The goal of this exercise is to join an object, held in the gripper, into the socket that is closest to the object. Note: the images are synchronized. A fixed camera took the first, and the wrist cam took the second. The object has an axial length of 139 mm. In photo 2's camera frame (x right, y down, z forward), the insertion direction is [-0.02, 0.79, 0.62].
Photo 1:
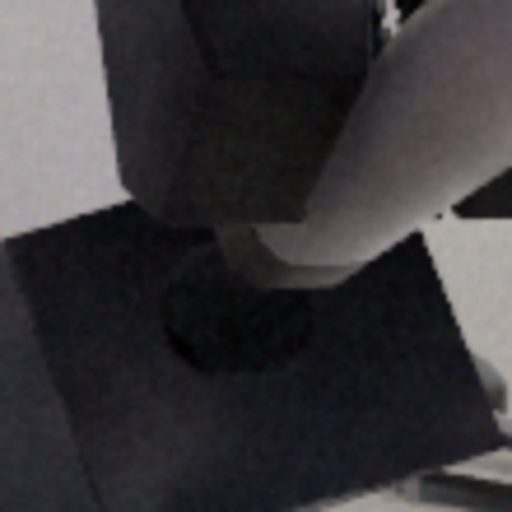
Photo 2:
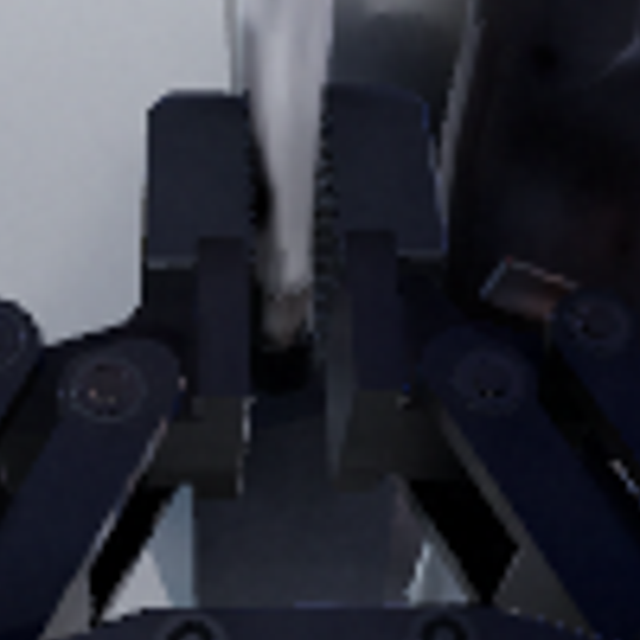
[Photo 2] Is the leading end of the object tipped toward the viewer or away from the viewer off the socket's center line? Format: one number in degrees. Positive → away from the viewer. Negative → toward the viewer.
0
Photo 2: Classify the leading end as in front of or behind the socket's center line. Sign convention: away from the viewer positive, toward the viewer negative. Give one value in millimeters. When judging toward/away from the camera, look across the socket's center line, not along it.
-3.0
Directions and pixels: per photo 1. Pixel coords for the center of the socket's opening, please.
(236, 309)
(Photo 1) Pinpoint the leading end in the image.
(282, 232)
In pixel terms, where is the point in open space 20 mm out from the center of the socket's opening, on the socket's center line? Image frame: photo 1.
(337, 236)
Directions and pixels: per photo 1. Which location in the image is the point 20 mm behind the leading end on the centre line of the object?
(396, 143)
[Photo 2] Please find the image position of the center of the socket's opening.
(276, 364)
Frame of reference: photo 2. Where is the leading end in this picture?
(272, 330)
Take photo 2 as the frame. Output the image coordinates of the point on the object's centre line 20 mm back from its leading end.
(278, 167)
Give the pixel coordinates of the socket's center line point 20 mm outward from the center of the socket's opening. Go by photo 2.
(281, 213)
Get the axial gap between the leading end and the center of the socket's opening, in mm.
7.6
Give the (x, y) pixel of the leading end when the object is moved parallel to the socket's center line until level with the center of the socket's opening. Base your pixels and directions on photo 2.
(270, 384)
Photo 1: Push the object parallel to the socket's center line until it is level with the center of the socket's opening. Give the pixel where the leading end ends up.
(246, 260)
